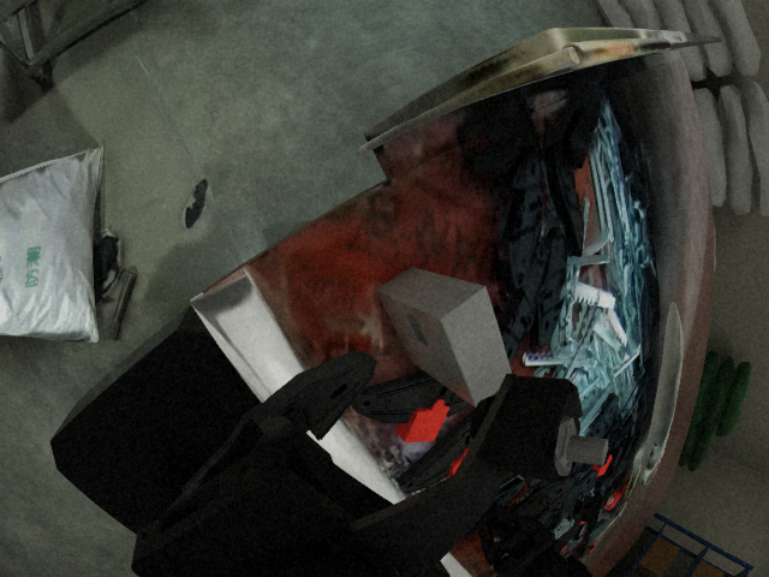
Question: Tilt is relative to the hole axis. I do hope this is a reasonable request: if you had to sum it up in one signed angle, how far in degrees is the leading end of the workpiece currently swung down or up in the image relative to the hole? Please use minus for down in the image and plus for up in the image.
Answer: +7°

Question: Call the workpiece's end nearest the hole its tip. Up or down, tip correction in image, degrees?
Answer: Down 7°

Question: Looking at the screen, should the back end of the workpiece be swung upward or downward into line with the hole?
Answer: upward

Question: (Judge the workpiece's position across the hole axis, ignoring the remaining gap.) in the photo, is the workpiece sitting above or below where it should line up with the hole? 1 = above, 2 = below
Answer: 1

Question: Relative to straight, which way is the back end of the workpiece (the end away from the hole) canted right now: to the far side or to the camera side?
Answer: Camera side

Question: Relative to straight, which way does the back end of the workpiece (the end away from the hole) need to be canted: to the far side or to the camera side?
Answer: Far side
